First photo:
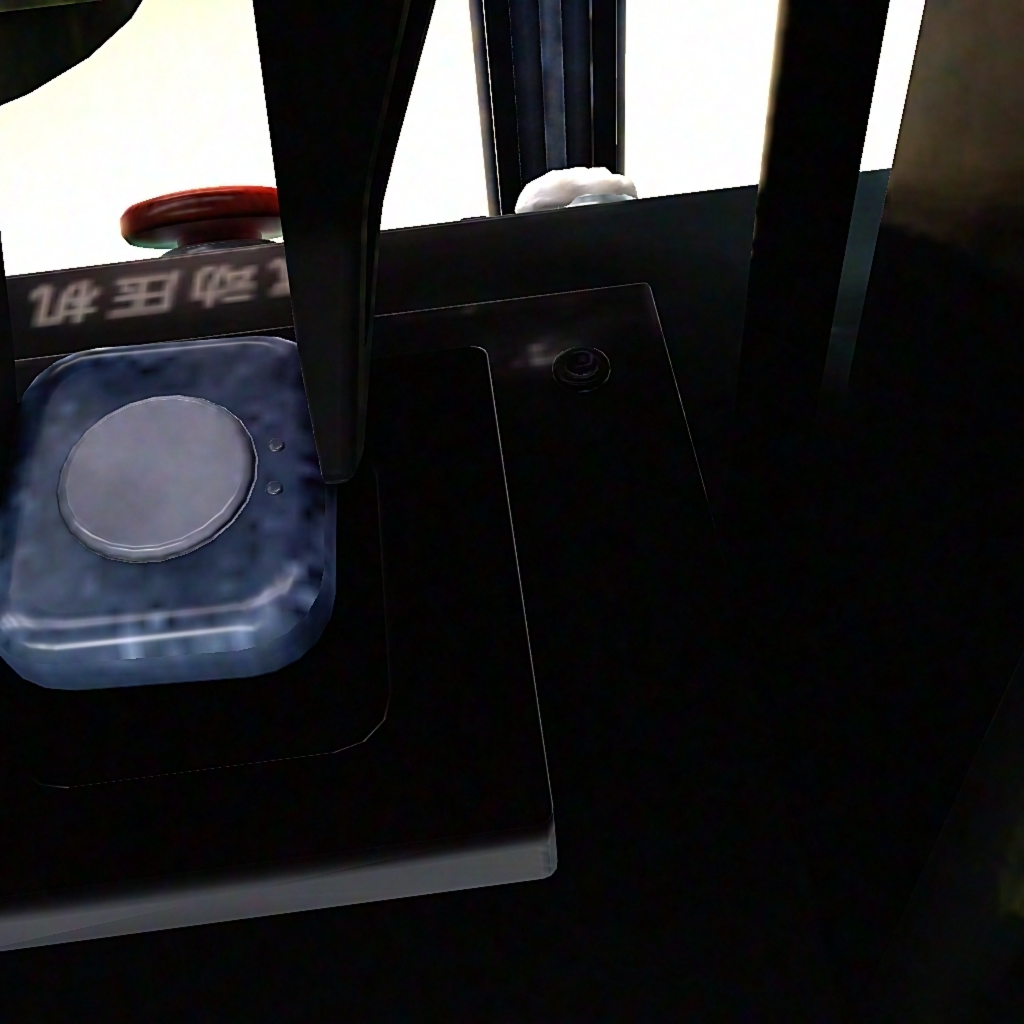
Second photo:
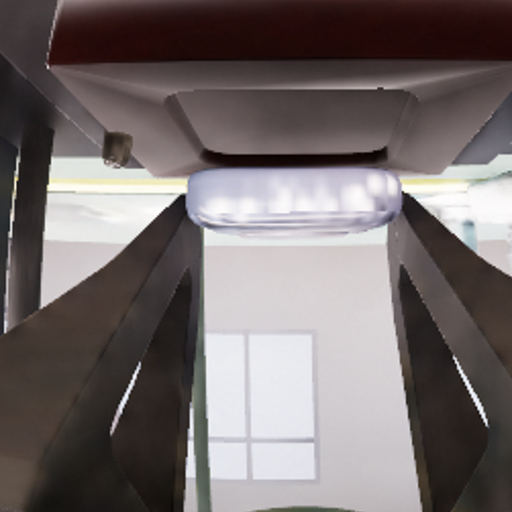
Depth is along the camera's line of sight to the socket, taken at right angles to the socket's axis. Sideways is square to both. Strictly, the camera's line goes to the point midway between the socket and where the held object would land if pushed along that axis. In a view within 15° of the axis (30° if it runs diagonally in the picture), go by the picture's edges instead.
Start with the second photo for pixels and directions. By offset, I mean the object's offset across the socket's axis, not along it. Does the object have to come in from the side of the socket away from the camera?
No
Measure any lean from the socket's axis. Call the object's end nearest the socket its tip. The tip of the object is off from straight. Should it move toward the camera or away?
away
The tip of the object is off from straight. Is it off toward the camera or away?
toward
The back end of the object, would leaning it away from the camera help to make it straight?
No
